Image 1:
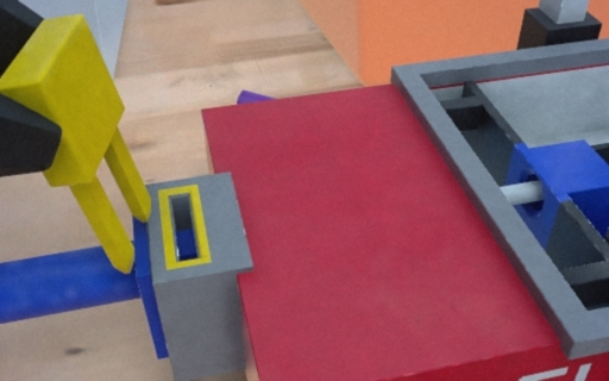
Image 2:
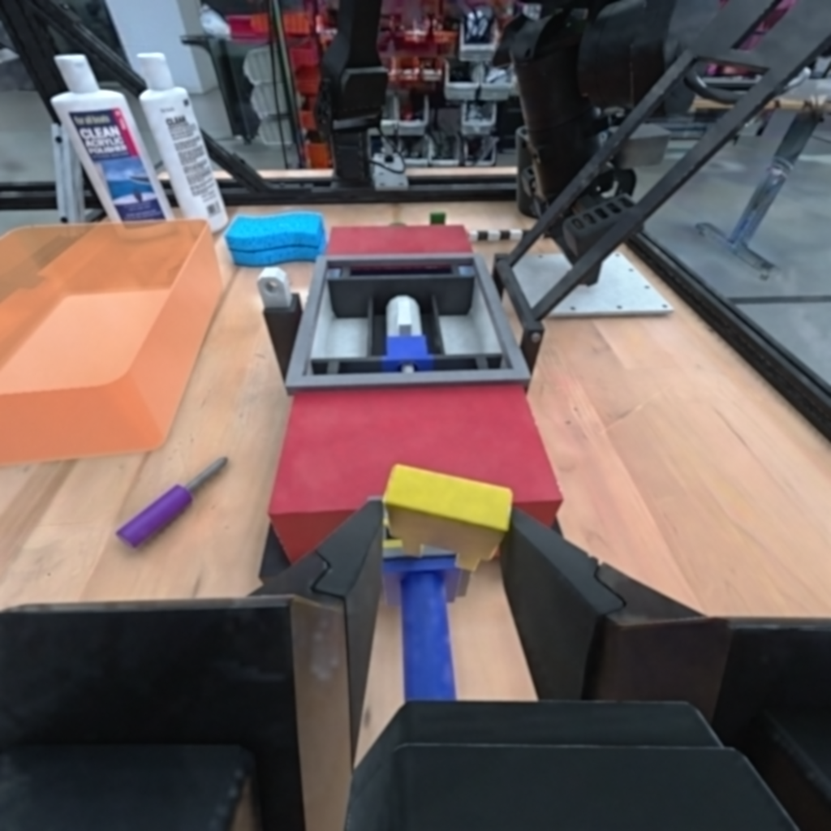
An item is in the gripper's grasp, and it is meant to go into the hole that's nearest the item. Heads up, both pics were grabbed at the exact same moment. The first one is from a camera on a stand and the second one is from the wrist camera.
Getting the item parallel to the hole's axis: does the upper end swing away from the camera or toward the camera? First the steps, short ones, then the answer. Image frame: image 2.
If it were straight, the item would be seen about 25° from end-on
It's seen about 14° from end-on
Its upper end leans 25 - 14 = 11° toward the camera, so its lower end points away from the camera
So: away

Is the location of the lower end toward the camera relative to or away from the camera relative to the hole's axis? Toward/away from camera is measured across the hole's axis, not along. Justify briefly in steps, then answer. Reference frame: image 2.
Image 2: lower end at (438, 559), hole at (420, 530)
Image 1: lower end at (138, 241), hole at (183, 224)
Let g be the gap along the axis, d the offset away from image 2's camera, and s the offset to the right in image 2
s ≈ 7.8 mm
In image 2 it looks -9.8 mm out along the axis: 0.47 g + 0.88 d - 0.04 s = -9.8
In image 1 it looks -2.6 mm out along the axis: 0.74 g - 0.11 d - 0.66 s = -2.6
Solving: g = 1.7 mm, d = -11.7 mm
So: toward

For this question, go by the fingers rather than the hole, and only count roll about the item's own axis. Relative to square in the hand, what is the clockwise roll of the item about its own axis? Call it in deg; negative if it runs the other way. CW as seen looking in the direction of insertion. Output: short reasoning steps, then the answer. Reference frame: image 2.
Across its lower end, its midline runs from (406, 551) to (471, 567)
Square in the fingers, that would run from (405, 558) to (472, 559)
So it's rolled about 13° clockwise
So: 13

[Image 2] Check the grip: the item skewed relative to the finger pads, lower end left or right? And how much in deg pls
right, 1 degree

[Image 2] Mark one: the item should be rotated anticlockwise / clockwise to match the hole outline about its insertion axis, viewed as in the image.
anticlockwise

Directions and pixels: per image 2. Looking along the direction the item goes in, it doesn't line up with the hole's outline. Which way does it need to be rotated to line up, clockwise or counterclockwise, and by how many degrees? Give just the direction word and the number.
counterclockwise 17
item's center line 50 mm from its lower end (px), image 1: (61, 89)
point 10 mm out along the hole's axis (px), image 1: (178, 197)
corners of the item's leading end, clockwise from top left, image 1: (144, 211), (153, 210), (131, 274), (122, 275)
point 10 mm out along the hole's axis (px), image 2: (420, 517)
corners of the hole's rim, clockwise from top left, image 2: (383, 524), (455, 521), (457, 536), (383, 540)
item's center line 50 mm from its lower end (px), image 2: (445, 511)
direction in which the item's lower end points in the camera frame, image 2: [0.01, 0.55, 0.83]
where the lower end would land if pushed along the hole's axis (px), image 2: (438, 561)
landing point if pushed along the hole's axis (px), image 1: (139, 245)
